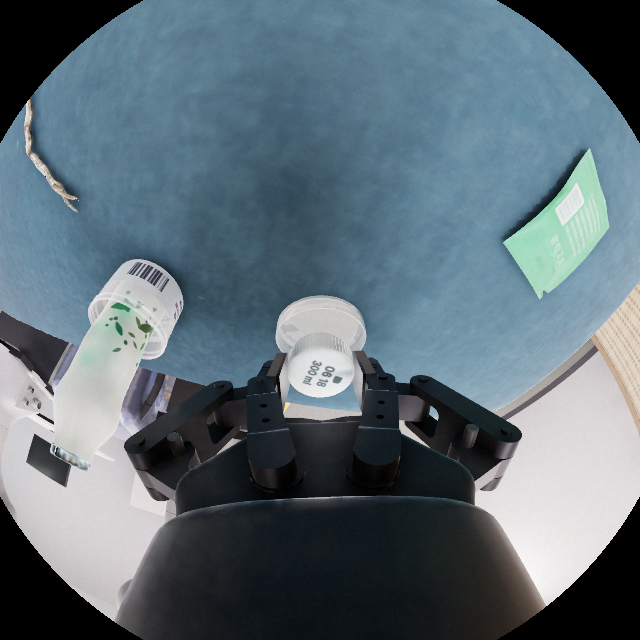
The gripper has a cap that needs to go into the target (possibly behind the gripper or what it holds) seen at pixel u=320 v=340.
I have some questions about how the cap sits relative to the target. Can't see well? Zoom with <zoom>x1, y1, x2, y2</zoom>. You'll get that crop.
<zoom>240, 290, 390, 440</zoom>
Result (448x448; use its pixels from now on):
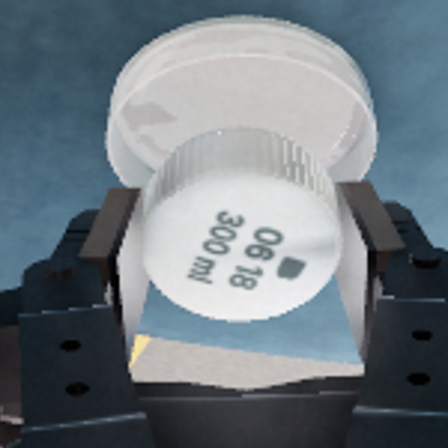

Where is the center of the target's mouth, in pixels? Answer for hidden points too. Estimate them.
(241, 152)

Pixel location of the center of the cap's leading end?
(239, 201)

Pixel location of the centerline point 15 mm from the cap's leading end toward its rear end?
(241, 247)

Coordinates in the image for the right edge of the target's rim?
(372, 149)

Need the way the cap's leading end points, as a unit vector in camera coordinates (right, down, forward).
[-0.02, -0.49, 0.87]

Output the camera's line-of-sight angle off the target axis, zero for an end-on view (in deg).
50.9°

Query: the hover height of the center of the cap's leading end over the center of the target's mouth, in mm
11.0 mm

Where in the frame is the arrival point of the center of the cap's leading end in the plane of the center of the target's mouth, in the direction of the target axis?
(239, 161)

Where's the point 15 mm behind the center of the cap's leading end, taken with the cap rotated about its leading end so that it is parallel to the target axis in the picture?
(240, 261)

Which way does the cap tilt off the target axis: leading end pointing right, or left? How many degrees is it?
Left, 0.8°

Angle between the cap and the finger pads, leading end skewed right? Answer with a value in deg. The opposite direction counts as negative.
-0.2

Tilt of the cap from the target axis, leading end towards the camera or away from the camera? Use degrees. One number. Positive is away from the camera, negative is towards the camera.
16.9

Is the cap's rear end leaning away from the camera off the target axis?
No

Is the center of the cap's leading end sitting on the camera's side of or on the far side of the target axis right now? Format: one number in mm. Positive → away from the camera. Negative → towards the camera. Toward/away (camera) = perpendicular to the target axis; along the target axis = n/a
3.4

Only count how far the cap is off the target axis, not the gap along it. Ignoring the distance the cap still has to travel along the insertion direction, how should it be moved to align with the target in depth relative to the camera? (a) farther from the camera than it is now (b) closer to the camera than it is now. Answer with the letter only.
b

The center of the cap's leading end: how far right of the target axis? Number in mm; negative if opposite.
-0.6

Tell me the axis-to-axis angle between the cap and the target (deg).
16.9°
